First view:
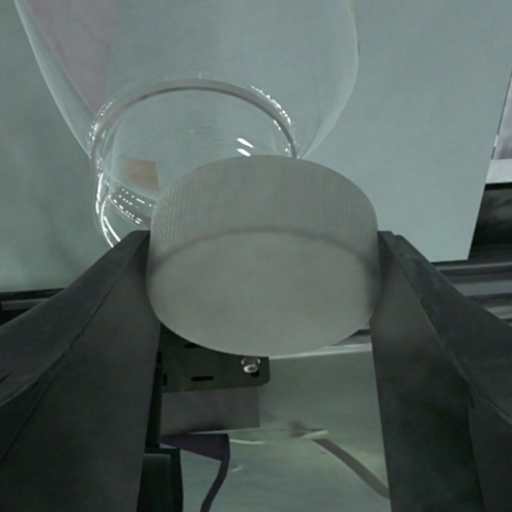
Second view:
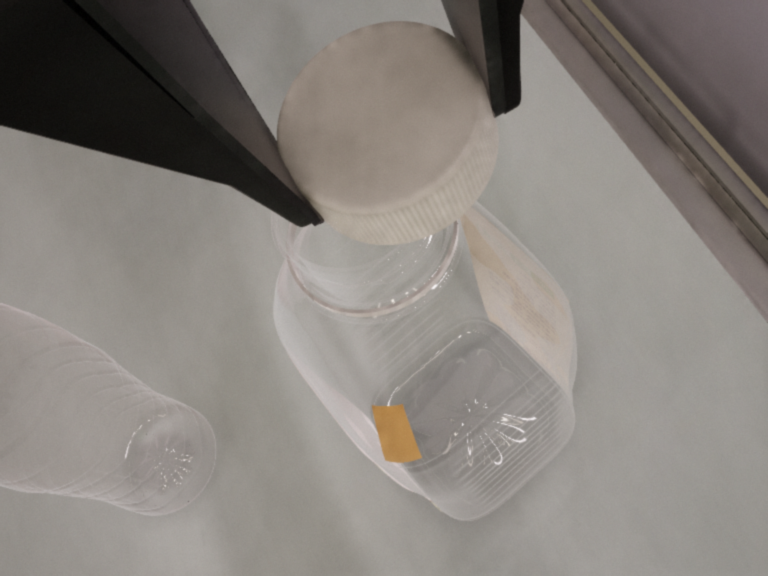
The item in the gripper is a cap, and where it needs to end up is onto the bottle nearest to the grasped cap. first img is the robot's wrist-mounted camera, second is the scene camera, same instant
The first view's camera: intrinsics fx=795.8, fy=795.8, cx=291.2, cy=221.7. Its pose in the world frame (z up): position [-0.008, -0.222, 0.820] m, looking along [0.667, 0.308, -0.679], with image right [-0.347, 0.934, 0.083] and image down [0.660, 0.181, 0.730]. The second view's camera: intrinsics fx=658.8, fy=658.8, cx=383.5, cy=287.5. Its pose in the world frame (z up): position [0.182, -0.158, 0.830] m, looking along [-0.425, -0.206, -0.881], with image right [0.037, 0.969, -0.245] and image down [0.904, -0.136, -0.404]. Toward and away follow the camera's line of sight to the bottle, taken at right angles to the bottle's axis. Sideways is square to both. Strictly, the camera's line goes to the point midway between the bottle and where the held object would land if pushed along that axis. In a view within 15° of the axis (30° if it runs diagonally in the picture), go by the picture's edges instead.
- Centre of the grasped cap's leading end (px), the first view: (265, 231)
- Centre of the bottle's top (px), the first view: (195, 222)
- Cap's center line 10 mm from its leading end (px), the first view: (264, 274)
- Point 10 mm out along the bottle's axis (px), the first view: (195, 261)
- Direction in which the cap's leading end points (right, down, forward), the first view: [0.00, -0.78, 0.62]
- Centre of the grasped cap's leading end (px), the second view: (397, 151)
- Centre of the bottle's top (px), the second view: (350, 196)
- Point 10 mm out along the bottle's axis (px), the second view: (336, 171)
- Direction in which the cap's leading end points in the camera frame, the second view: [0.29, 0.30, 0.91]
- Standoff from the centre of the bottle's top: 5 mm
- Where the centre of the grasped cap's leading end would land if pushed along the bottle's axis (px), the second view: (402, 164)
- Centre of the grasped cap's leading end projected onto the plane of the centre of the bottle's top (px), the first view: (263, 213)
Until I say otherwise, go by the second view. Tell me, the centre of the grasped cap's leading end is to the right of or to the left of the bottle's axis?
Right
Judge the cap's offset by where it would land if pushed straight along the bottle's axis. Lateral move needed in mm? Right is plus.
-13 mm
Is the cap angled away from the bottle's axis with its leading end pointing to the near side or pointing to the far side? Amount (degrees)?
4.6° to the far side
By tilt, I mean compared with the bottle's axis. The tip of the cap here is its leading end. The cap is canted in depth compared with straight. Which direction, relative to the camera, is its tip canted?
Away from the camera
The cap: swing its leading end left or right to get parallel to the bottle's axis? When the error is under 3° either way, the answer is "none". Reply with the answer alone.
Left
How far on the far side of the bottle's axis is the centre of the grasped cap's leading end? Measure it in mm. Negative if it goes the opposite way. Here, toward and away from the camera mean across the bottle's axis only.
2
